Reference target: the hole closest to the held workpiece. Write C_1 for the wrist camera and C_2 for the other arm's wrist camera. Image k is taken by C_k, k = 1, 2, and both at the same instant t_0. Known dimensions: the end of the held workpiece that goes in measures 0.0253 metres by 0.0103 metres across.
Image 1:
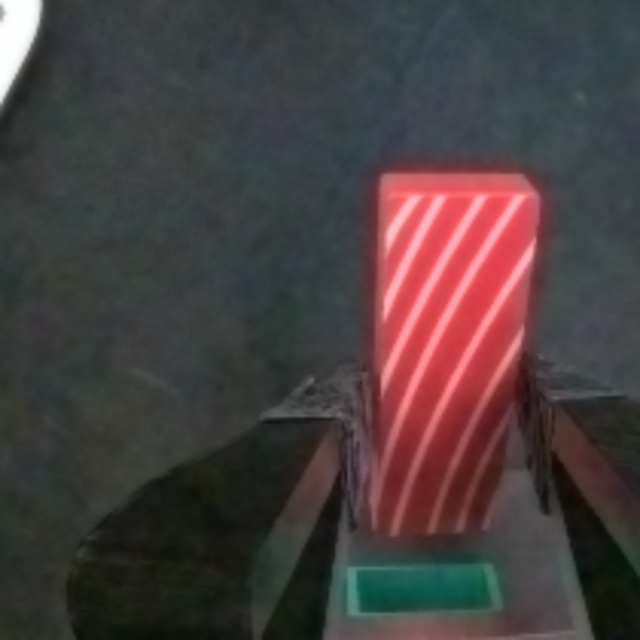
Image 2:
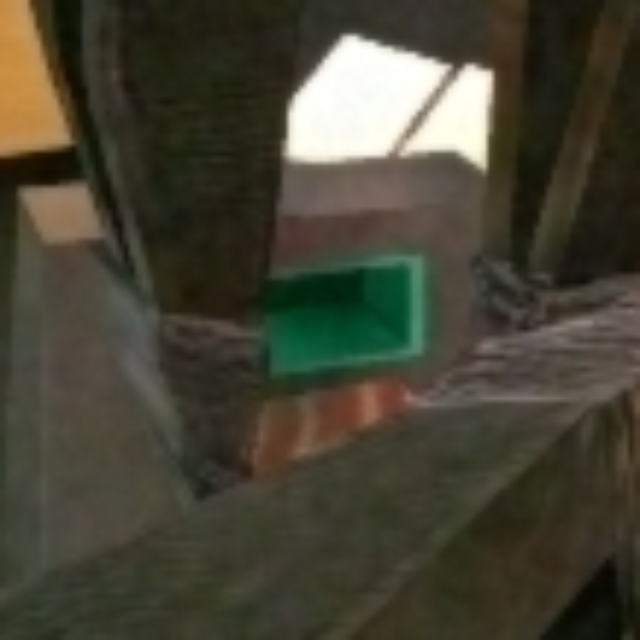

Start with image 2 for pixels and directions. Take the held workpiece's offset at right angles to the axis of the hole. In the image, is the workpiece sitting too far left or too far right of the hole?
Left
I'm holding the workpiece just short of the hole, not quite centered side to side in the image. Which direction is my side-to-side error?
Leftward.
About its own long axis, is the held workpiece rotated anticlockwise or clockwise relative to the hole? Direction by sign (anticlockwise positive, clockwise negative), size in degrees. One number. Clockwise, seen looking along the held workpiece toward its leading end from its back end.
2
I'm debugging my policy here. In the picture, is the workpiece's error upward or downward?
Downward
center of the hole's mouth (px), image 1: [423, 589]
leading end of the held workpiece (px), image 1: [430, 518]
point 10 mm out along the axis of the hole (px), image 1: [426, 556]
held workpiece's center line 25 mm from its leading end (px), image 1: [439, 427]
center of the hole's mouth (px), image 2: [305, 319]
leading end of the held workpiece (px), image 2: [298, 433]
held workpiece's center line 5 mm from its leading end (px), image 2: [306, 441]
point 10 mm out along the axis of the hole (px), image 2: [319, 337]
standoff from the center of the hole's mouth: 0.0087 m
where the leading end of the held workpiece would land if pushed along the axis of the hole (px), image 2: [286, 415]
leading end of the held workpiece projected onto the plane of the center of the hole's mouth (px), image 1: [428, 546]
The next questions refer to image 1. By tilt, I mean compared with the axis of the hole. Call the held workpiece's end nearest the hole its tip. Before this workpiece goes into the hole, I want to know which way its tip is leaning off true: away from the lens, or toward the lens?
Away from the lens
